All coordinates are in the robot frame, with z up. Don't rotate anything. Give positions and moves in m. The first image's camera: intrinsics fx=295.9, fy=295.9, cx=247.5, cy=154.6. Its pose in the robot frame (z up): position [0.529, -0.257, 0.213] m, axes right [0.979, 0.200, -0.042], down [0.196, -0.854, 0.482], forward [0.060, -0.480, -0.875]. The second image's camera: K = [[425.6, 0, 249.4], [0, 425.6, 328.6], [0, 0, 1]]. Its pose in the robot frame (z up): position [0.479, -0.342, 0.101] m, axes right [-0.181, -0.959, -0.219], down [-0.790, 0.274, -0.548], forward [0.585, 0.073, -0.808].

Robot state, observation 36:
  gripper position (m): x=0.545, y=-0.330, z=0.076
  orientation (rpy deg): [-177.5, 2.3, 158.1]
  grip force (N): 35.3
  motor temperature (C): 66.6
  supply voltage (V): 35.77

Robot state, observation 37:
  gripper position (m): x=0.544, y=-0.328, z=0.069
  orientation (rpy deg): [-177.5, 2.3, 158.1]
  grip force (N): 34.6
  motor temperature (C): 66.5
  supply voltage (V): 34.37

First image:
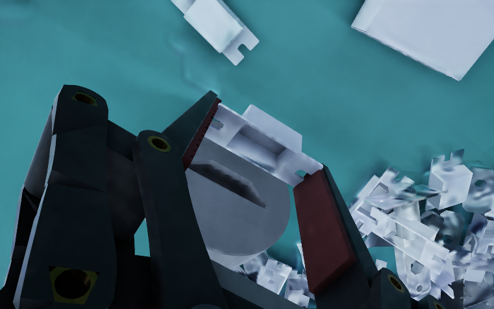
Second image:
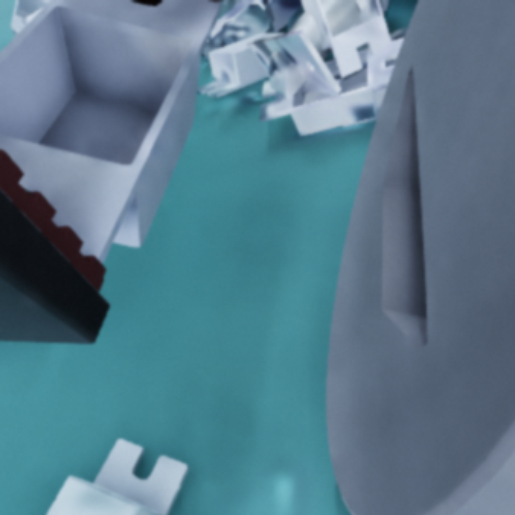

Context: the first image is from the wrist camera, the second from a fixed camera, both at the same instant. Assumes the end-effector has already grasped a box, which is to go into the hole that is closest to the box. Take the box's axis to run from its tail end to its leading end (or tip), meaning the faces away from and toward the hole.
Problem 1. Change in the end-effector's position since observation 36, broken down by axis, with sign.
x=-0.001, y=0.002, z=-0.007
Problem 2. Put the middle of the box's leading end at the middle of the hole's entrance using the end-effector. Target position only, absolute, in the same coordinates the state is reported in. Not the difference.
x=0.535, y=-0.359, z=0.052
